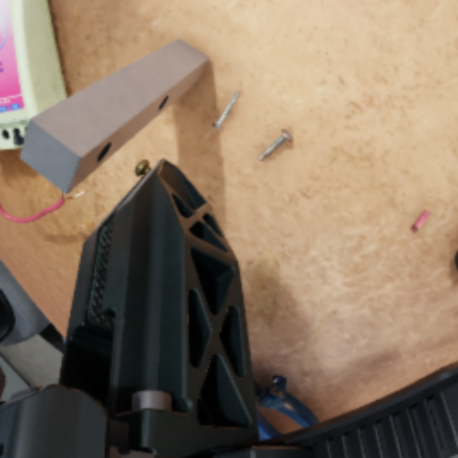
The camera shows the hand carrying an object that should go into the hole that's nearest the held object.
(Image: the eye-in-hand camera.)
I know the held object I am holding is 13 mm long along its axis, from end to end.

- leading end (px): x=137, y=164
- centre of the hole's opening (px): x=104, y=152
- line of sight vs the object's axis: 80°
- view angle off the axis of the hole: 77°
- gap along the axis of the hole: 11.7 mm
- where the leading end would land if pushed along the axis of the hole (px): x=105, y=142

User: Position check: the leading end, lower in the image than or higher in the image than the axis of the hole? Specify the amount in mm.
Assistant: 2.8 mm higher

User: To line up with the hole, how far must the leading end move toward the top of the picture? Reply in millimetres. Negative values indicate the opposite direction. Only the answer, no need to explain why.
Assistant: -2.8

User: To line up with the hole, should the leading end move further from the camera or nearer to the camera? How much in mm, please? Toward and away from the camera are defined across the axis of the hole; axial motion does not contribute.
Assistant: Hard to tell from this view: somewhere between 2.0 mm further and 12.0 mm further. I'd look again from closer, or from another side.

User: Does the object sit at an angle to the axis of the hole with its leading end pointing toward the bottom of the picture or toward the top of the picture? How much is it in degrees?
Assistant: 2° up
